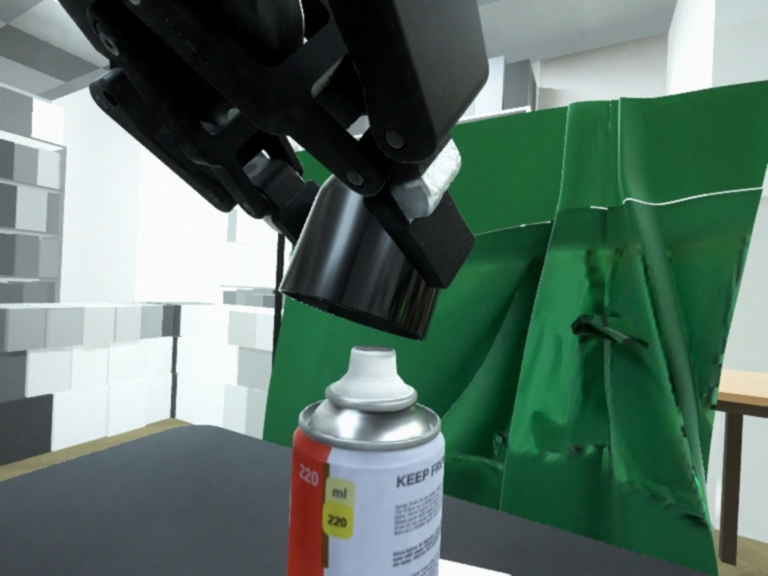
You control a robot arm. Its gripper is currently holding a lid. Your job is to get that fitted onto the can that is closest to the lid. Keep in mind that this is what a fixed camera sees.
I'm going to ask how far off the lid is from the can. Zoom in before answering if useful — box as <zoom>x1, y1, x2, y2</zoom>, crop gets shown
<zoom>280, 200, 540, 460</zoom>
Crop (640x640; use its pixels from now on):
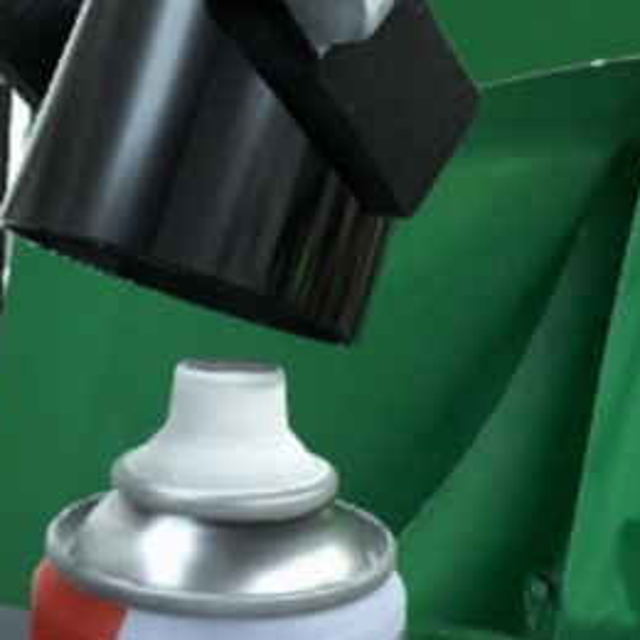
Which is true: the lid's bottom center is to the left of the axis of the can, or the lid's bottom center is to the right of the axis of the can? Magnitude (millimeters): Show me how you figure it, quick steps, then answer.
Bottom at (178, 287), can at (230, 364)
Gap along the axis ≈ 10.9 mm
Pushed straight on, it lands at (175, 364)
Its miss has a component of 55.1 px to the left
Scale that way ≈ 7.02 px/mm
Offset = 55.1 / 7.02 = 7.8 mm
Answer: Left, 7.8 mm
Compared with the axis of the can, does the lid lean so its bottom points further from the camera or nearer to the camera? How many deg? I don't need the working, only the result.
Nearer, 9 deg
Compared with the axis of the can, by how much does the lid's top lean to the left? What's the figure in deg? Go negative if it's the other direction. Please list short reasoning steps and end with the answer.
Bottom at (178, 287)
30 mm back along its center line: (246, 93)
If it were straight, that would be at (188, 75)
The difference has a component of 58.7 px to the right
At about 6.96 px/mm, that's 58.7 / 6.96 = 8.4 mm
Its top leans asin(8.4 / 30) = 16° that way, so its bottom points to the left
Answer: -16
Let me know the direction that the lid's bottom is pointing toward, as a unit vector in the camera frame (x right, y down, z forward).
[-0.32, 0.93, -0.17]
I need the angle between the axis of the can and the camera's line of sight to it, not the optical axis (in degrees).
81 deg
